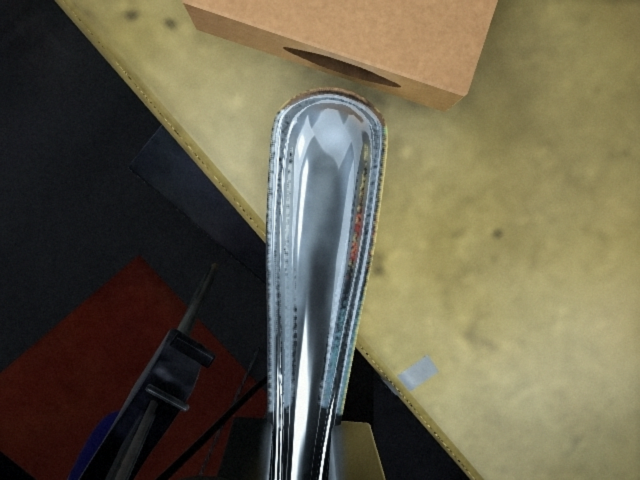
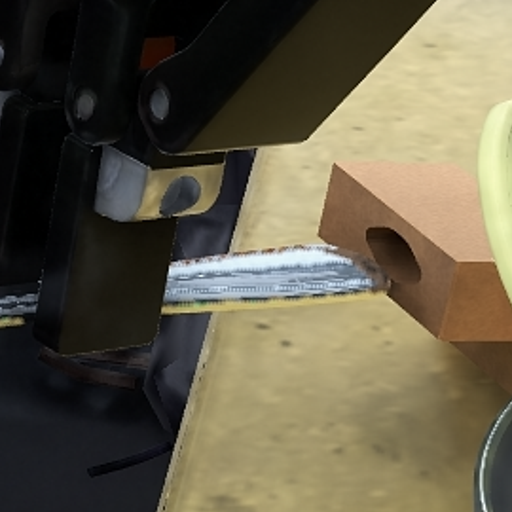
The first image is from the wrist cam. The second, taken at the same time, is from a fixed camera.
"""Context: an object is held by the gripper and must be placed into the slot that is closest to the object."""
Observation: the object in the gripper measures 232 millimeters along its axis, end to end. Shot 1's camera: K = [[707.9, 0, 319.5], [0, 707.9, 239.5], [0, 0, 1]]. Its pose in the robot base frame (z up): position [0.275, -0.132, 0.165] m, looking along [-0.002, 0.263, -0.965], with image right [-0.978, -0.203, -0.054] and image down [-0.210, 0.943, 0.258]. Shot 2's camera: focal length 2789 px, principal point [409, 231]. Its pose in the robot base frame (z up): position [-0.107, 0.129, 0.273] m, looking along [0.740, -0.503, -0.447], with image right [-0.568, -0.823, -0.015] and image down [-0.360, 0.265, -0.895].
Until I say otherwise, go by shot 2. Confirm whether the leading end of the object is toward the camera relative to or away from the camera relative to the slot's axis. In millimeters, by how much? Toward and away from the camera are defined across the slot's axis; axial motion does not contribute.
away, 1.2 mm

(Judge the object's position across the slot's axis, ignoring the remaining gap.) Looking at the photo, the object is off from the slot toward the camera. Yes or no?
No

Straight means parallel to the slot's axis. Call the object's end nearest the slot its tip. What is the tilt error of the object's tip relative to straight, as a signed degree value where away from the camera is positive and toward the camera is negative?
+11.7°

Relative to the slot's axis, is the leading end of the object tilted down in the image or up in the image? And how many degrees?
up, 4.6°

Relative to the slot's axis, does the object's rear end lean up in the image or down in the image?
down

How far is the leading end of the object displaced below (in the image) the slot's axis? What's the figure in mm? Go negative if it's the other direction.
+2.4
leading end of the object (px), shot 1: [334, 87]
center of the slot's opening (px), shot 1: [342, 67]
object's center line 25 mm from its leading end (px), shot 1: [321, 226]
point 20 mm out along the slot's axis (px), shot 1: [306, 176]
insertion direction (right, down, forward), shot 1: [0.31, -0.95, 0.00]
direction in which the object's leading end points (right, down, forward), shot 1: [0.09, -1.00, 0.00]
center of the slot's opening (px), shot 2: [393, 255]
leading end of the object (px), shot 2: [375, 267]
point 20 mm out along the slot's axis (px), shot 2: [299, 254]
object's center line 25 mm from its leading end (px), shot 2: [272, 278]
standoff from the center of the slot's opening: 3.2 mm
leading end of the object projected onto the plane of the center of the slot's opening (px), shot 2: [389, 267]
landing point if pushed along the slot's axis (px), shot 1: [340, 70]
